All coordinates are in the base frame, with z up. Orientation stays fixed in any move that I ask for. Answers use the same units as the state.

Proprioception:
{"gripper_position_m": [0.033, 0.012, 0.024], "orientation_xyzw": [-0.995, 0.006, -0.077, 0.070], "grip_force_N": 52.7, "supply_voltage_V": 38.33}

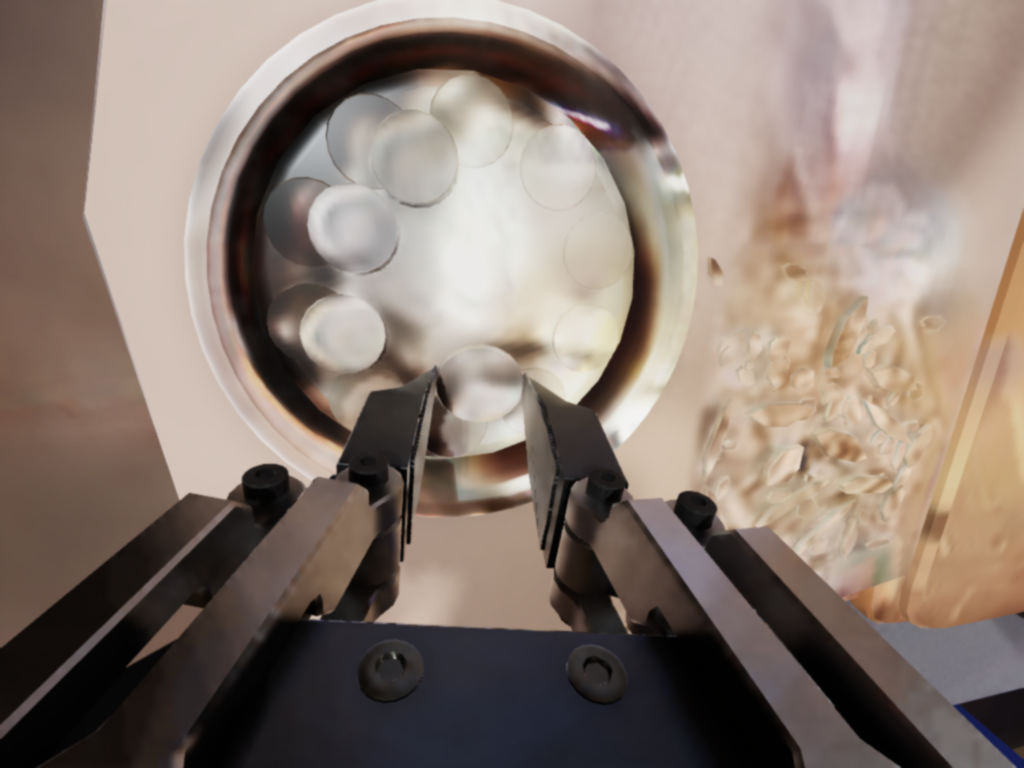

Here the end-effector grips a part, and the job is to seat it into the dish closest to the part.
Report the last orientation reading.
[-0.995, 0.006, -0.077, 0.070]
